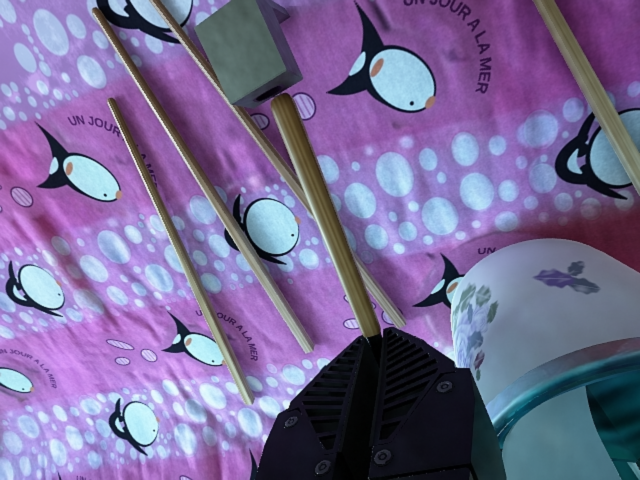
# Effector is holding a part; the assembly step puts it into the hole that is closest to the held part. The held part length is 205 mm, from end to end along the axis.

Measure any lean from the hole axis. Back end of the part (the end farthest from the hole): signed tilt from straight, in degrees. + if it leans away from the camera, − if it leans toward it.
-8°
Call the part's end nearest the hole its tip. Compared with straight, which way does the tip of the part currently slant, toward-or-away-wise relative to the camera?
Away from the camera
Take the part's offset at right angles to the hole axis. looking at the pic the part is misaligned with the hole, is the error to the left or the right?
to the right
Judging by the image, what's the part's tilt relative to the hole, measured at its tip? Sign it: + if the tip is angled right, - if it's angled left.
3°
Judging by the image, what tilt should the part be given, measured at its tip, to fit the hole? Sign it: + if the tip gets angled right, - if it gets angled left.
-3°
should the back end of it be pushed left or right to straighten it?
right
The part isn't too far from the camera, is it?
Yes, it is.
